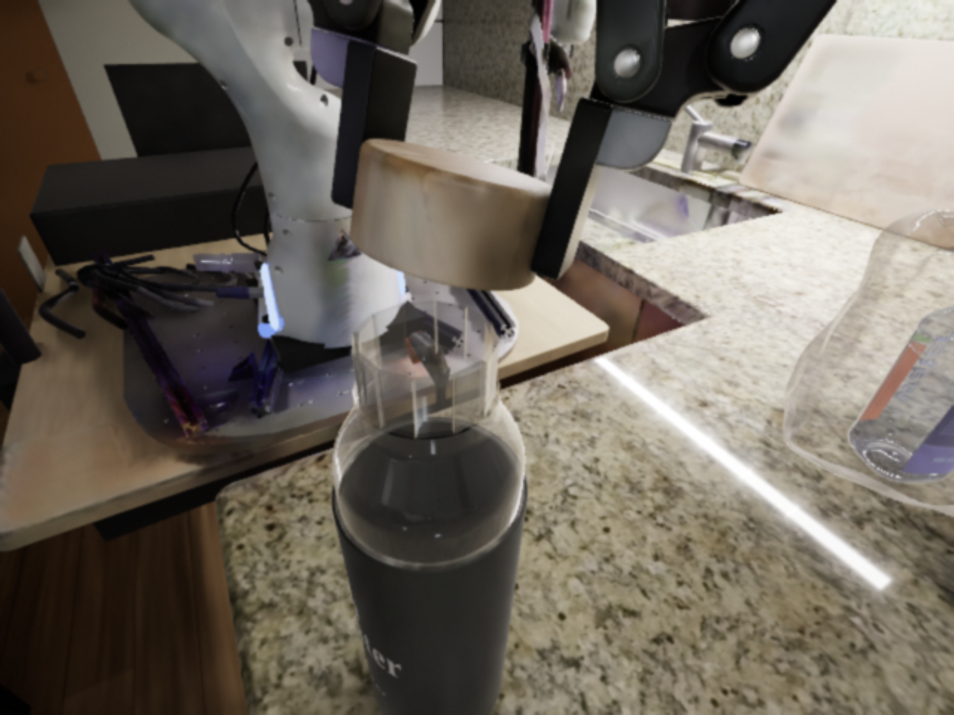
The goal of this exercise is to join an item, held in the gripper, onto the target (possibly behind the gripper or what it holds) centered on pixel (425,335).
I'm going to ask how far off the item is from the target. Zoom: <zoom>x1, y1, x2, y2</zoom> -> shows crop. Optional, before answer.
<zoom>210, 90, 610, 490</zoom>
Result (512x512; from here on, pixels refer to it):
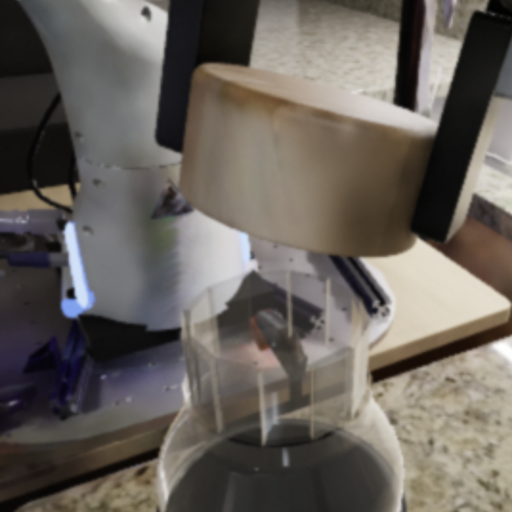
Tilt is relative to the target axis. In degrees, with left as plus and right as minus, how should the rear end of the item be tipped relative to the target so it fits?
+13°
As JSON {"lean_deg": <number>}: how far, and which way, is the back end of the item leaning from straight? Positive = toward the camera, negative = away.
{"lean_deg": -8}
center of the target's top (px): (276, 314)
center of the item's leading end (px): (300, 211)
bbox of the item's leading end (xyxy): [177, 173, 415, 259]
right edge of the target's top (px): (369, 313)
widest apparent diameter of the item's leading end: 243 px
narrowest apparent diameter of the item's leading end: 66 px
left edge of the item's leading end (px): (178, 184)
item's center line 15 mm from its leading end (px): (316, 138)
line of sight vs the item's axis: 75°
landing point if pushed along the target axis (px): (301, 314)
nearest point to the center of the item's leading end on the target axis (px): (272, 211)
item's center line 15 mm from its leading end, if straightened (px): (299, 138)
